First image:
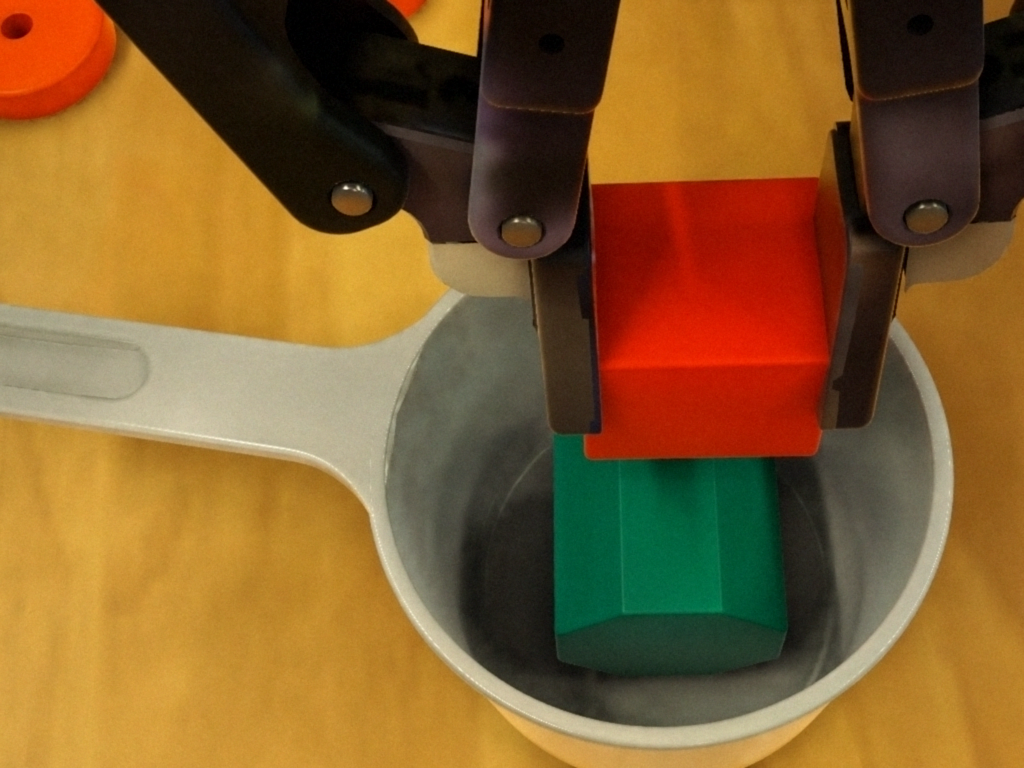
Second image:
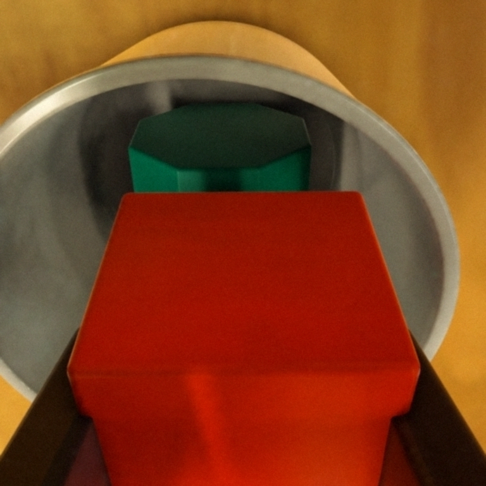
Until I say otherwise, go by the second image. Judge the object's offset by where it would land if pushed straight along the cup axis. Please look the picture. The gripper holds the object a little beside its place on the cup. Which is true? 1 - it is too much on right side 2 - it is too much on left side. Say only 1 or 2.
1
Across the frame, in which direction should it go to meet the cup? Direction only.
left
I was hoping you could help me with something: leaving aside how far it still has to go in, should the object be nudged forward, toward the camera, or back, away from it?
back
